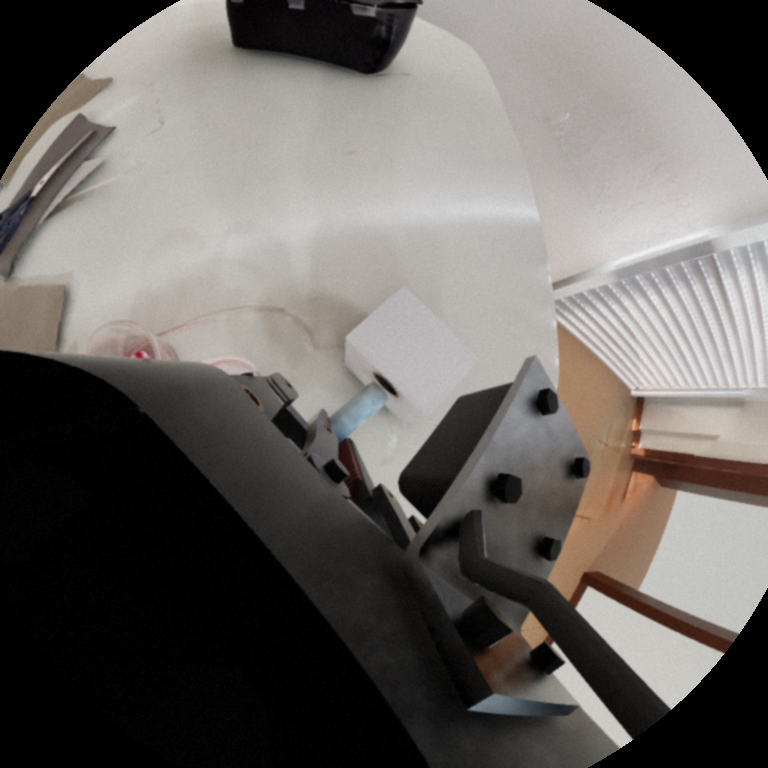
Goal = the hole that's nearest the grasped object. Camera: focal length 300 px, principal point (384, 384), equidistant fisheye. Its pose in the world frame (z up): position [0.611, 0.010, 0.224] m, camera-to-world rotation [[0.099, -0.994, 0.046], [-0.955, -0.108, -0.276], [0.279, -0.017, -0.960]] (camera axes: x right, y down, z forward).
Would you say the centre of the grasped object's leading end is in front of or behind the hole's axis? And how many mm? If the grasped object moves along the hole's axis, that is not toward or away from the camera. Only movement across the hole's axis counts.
Can't tell exactly from this view: somewhere between 2.0 mm in front and 9.0 mm behind. A closer look or another angle would help.

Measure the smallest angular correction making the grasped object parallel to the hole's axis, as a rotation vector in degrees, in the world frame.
[3, 3, 3]

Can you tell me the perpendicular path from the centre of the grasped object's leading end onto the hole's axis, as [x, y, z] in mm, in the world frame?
[0.8, 0.9, 5.7]

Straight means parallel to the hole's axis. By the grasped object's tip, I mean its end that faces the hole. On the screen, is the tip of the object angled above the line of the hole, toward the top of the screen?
No

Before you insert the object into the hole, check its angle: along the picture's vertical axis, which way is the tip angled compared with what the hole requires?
Down

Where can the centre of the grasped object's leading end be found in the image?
(381, 389)

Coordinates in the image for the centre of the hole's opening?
(385, 385)

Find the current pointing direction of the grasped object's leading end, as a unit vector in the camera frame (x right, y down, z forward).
[0.75, -0.65, 0.15]

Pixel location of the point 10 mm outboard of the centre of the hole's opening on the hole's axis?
(373, 397)

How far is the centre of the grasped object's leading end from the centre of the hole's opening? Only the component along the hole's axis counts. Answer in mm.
2.5 mm

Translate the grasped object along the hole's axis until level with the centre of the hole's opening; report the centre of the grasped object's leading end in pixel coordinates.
(384, 386)
